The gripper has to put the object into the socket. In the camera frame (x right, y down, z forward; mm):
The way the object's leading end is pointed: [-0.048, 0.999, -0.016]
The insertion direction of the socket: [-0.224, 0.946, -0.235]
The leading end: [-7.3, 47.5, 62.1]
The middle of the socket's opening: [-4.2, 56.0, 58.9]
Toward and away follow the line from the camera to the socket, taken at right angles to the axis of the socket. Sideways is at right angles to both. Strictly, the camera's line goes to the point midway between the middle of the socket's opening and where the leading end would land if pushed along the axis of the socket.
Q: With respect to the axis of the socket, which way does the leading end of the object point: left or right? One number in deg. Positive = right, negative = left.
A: 9

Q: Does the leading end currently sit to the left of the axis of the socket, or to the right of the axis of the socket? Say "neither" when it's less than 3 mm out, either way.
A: Left

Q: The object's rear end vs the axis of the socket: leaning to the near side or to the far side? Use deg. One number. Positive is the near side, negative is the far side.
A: 14

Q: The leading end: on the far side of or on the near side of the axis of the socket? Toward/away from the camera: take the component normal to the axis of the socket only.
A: Far side
